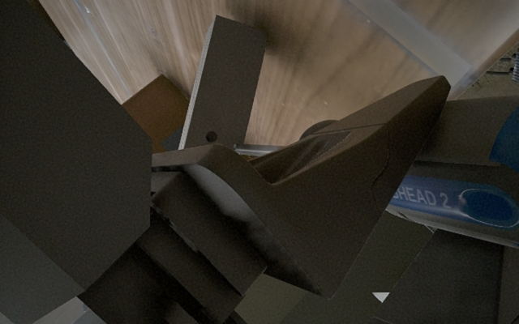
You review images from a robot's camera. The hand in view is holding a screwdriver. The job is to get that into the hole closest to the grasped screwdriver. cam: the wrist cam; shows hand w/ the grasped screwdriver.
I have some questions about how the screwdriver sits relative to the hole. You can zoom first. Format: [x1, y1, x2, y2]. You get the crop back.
[160, 80, 260, 180]
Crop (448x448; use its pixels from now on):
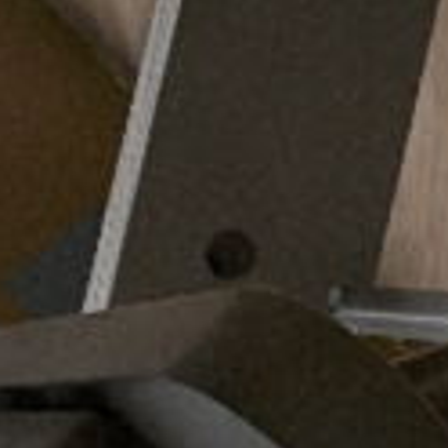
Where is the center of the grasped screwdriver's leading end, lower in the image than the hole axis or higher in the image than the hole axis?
lower
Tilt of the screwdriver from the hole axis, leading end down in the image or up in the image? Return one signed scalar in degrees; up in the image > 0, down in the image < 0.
+5
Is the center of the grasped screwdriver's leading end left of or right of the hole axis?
right
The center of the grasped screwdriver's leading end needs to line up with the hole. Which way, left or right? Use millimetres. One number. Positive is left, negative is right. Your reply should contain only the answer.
+12.5
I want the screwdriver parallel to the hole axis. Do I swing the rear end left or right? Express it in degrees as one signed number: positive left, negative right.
+7
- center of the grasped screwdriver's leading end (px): [330, 307]
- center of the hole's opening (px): [231, 255]
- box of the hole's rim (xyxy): [205, 229, 256, 281]
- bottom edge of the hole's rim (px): [231, 281]
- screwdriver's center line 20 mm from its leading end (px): [383, 311]
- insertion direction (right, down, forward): [-0.26, 0.04, 0.96]
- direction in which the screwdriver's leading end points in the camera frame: [-0.38, -0.05, 0.92]
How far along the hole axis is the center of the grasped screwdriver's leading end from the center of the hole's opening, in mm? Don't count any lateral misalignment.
Can't tell exactly from nearly end-on: about 0 to 10 mm. A look from the side would help.
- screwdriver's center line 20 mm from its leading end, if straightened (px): [364, 296]
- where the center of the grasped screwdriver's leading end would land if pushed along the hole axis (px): [322, 309]
